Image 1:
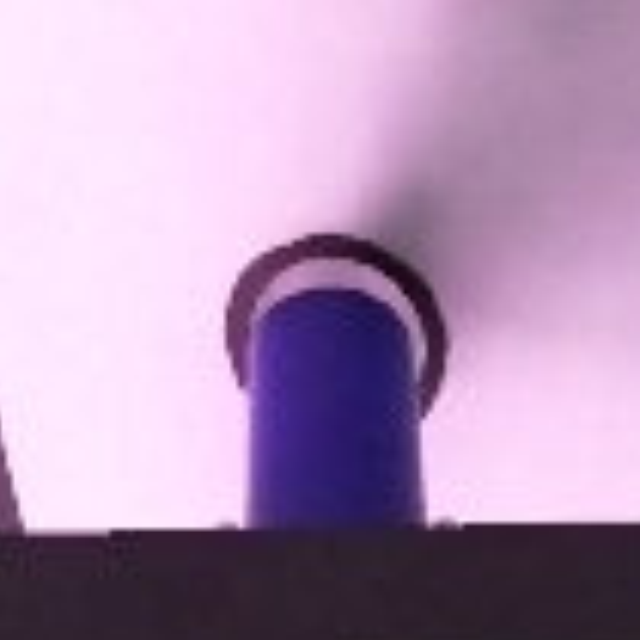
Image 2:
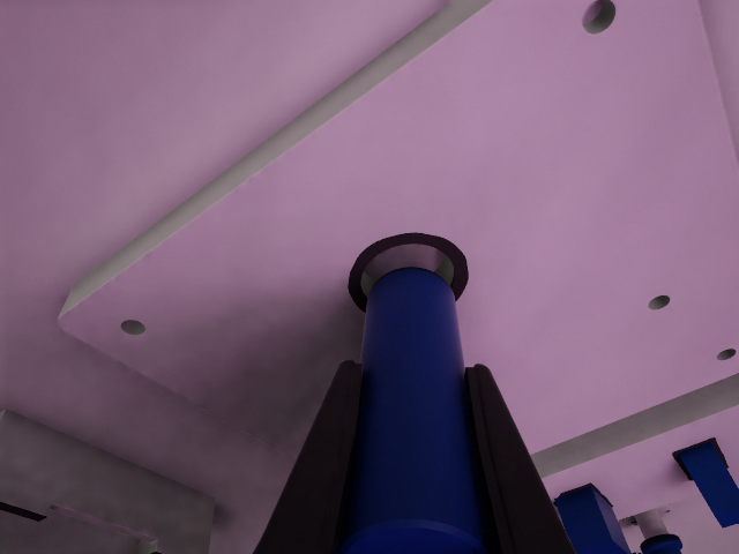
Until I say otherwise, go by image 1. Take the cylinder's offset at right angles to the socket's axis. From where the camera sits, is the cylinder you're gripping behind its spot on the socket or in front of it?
In front

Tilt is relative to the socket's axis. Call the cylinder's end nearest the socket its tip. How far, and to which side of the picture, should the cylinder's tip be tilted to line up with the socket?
11° to the right

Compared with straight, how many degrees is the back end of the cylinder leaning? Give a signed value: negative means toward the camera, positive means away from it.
+11°

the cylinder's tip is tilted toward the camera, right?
yes

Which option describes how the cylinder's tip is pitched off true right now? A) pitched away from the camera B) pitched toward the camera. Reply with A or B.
B
